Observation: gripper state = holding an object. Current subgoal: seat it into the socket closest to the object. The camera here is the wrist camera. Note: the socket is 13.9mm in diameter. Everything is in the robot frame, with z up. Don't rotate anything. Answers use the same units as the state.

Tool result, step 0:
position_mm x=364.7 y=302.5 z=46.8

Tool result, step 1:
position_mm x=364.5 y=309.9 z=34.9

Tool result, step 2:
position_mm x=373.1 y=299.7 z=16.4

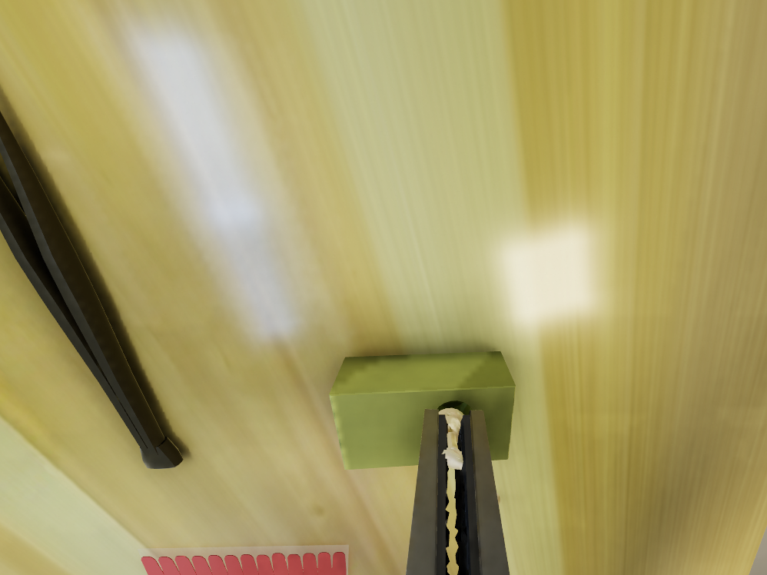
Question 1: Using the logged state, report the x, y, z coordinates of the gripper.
x=373.1 y=299.7 z=16.4

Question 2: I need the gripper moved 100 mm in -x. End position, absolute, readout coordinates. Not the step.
x=273.1 y=299.7 z=16.4

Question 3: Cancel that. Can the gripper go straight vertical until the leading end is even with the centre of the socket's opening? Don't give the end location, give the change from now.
x=0.0 y=0.0 z=-4.1

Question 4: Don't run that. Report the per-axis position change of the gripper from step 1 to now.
x=8.6 y=-10.2 z=-18.5
